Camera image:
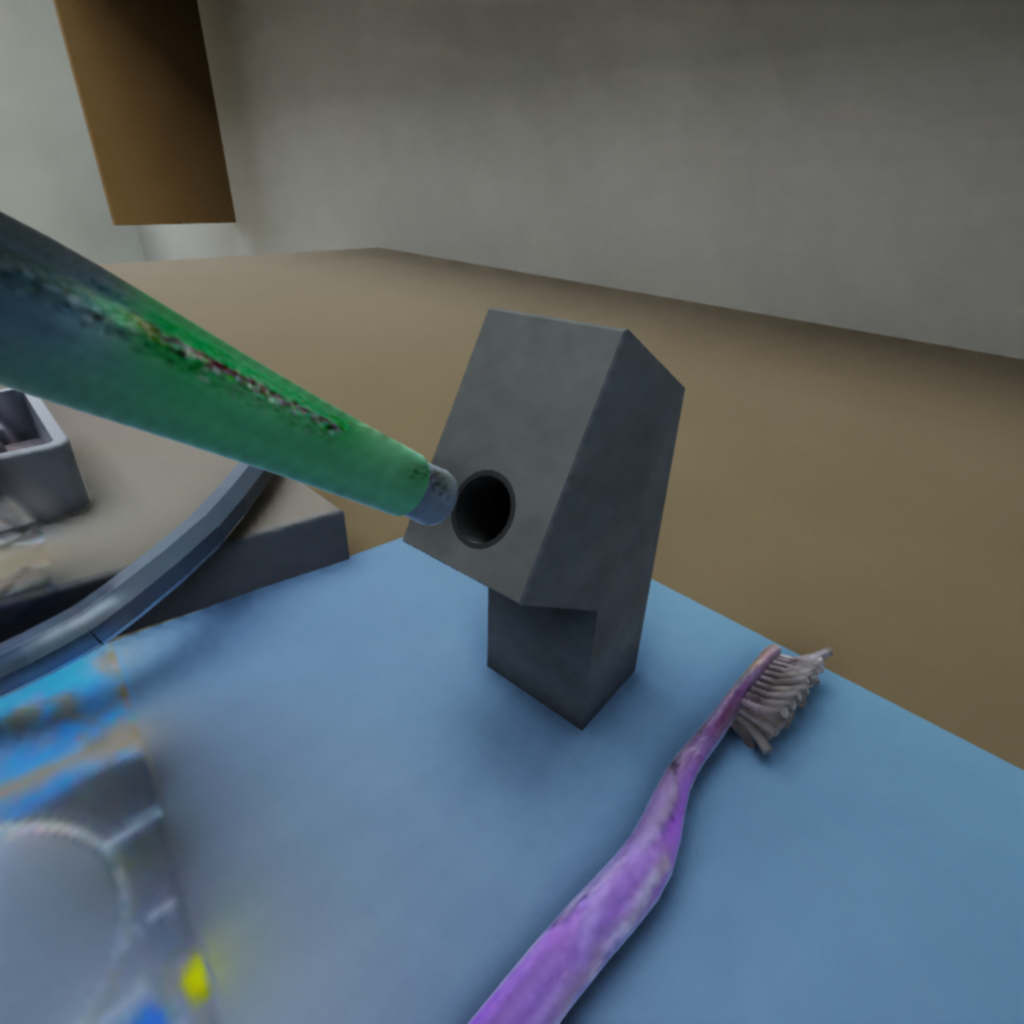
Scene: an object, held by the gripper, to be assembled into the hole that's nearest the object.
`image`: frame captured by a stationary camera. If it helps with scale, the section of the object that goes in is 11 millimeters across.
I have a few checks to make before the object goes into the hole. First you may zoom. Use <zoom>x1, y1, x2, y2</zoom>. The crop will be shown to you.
<zoom>220, 270, 590, 640</zoom>
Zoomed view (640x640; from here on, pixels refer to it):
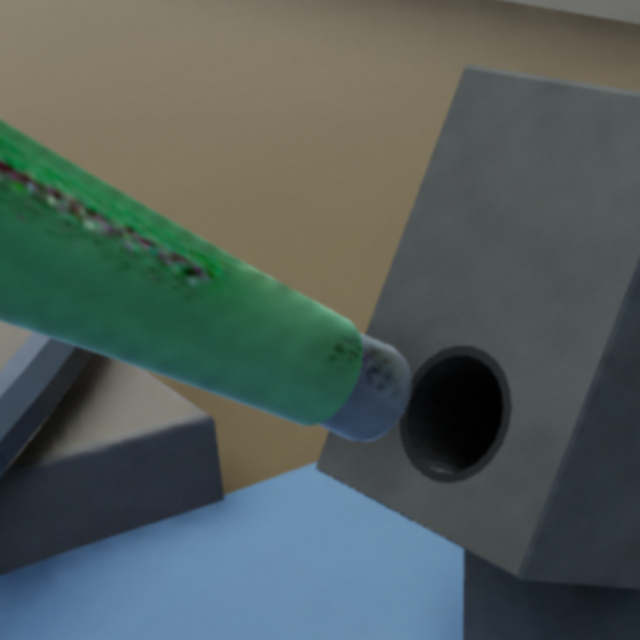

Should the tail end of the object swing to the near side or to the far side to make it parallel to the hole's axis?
near side

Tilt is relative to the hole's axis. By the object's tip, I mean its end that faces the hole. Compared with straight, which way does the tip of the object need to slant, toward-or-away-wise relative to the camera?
Away from the camera

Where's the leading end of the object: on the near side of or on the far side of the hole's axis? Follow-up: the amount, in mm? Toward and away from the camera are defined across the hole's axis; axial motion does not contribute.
0.2 mm to the near side

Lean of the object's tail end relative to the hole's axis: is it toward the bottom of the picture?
no

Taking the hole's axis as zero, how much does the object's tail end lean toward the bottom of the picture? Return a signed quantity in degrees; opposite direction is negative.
-6
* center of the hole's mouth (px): (453, 413)
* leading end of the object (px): (382, 398)
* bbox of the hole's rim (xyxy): [407, 355, 503, 473]
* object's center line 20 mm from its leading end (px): (213, 322)
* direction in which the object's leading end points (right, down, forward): [0.60, 0.29, 0.74]
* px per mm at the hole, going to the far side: 7.4
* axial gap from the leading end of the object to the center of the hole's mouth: 11.4 mm
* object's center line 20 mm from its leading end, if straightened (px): (219, 352)
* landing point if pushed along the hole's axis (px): (453, 418)
